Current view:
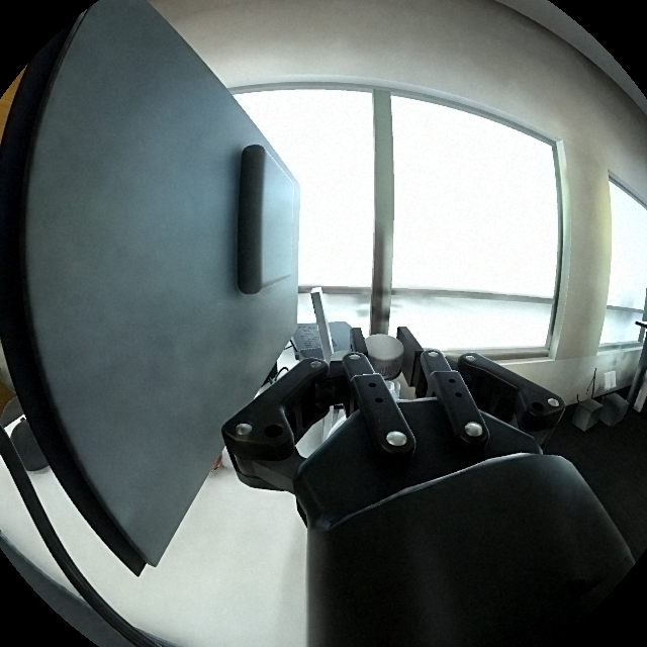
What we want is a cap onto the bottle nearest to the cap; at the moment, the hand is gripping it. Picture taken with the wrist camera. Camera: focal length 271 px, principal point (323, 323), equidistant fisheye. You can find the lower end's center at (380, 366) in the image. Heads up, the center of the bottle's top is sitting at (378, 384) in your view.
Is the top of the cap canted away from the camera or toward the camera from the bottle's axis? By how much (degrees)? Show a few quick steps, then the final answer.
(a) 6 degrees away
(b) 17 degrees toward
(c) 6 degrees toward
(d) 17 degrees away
If it were straight, the cap would be seen about 67° from end-on
It's seen about 50° from end-on
Its top leans 67 - 50 = 17° toward the camera, so its lower end points away from the camera
Final answer: b

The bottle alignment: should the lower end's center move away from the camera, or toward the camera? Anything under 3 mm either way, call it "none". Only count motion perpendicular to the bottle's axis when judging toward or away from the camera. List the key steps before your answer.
Lower end at (380, 366), bottle at (378, 384)
Gap along the axis ≈ 9.9 mm
Pushed straight on, it lands at (378, 381)
Its miss has a component of 3.4 px away from the camera
Scale that way ≈ 0.7 px/mm
Offset = 3.4 / 0.7 = 4.9 mm
Final answer: Toward

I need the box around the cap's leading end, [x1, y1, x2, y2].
[357, 353, 401, 382]

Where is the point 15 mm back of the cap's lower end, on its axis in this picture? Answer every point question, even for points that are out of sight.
(382, 347)

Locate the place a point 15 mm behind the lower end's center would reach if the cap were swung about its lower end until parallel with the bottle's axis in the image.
(382, 343)
